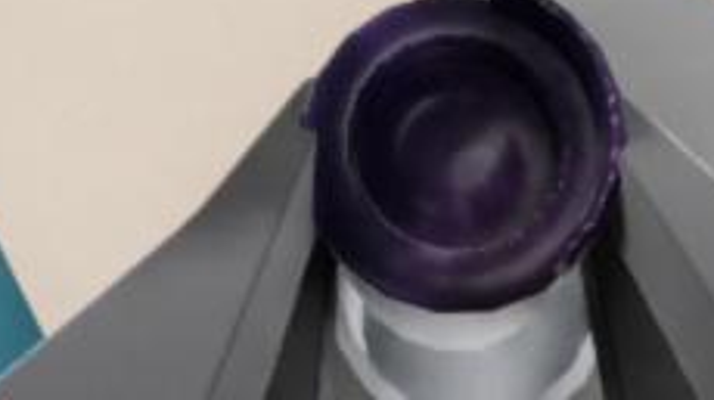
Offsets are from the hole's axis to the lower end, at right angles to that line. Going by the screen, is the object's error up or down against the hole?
The error is up on the screen.
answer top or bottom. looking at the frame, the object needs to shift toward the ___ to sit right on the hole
bottom
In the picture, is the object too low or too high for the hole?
It's too high in the picture.
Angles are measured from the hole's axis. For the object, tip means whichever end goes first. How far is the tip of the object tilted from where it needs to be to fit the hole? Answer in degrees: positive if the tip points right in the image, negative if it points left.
-2°
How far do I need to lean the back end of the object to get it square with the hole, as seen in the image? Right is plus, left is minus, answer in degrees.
-2°
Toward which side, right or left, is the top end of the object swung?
right
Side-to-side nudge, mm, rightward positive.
1.9 mm
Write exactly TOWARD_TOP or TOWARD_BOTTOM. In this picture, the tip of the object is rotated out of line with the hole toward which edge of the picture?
TOWARD_TOP
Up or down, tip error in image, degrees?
Up 5°
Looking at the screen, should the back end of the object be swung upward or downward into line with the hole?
upward
